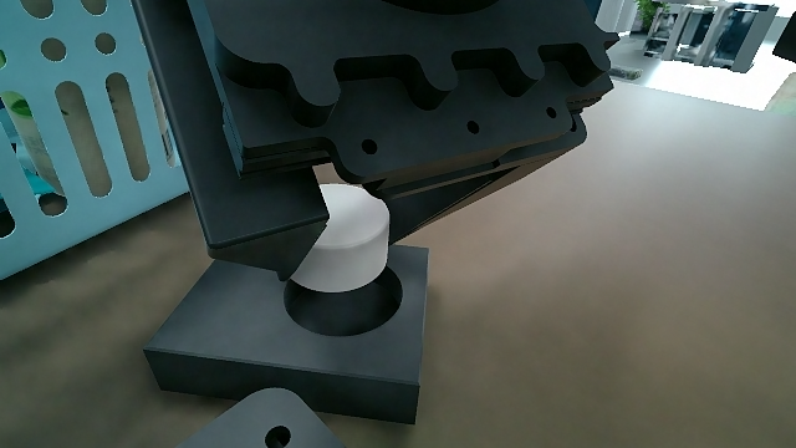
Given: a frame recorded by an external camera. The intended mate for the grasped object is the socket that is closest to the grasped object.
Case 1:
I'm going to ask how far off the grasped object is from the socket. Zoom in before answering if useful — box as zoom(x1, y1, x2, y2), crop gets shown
zoom(230, 140, 480, 390)
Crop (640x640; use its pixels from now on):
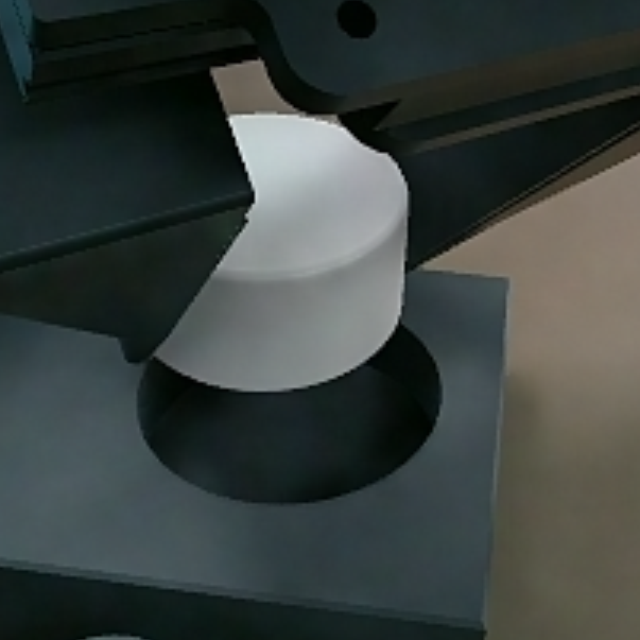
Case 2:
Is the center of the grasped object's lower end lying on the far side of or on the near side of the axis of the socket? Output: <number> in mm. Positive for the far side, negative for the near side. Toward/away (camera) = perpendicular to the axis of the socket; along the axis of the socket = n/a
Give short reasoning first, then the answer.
Bottom at (268, 294), socket at (291, 386)
Gap along the axis ≈ 5.3 mm
Pushed straight in, it lands at (269, 322)
Its miss has a component of 64.9 px to the far side
Scale that way ≈ 4.56 px/mm
Offset = 64.9 / 4.56 = 14.2 mm
Answer: 14.2
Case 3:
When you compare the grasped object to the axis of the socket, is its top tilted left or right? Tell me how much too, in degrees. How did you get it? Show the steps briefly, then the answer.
Bottom at (268, 294)
10 mm back along its center line: (268, 241)
If it were straight, that would be at (266, 238)
The difference has a component of 1.7 px right
At about 7.16 px/mm, that's 1.7 / 7.16 = 0.2 mm
Its top leans asin(0.2 / 10) = 1° that way, so its bottom points left
Answer: right, 1°
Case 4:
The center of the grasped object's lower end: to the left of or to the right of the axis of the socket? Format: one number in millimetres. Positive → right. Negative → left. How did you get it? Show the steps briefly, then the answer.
Bottom at (268, 294), socket at (291, 386)
Gap along the axis ≈ 5.3 mm
Pushed straight in, it lands at (269, 322)
Its miss has a component of 19.4 px left
Scale that way ≈ 7.01 px/mm
Offset = 19.4 / 7.01 = 2.8 mm
Answer: -2.8
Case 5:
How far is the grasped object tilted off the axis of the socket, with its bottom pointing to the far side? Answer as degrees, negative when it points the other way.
4
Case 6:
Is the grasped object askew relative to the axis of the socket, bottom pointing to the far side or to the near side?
far side
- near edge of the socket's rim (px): (297, 504)
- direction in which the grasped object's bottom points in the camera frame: [-0.08, 0.80, 0.60]
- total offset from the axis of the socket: 14.5 mm
